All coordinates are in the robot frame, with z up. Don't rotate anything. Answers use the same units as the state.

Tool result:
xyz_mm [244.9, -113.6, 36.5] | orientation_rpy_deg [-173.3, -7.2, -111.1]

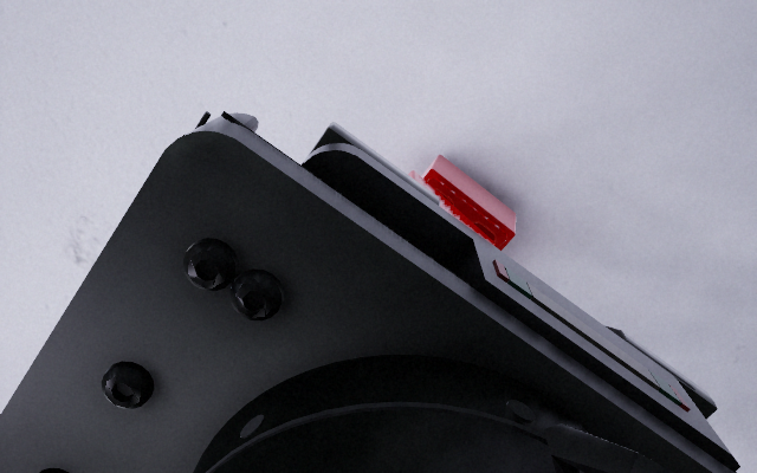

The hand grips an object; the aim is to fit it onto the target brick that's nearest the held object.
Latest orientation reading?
[-173.3, -7.2, -111.1]
